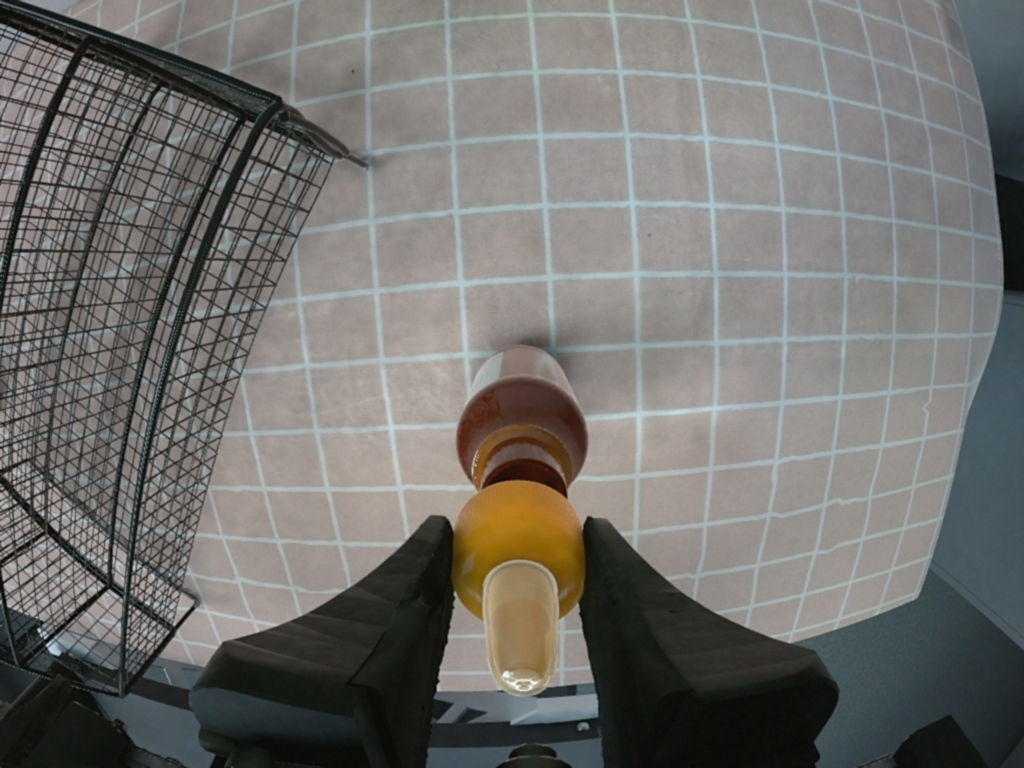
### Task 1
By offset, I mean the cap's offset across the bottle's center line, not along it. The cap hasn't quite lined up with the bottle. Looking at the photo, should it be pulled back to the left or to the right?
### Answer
It should be pulled back to the right.

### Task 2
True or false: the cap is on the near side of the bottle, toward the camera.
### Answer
False

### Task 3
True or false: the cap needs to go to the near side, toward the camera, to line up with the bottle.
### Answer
True

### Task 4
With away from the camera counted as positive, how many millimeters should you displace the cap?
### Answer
-2.7 mm
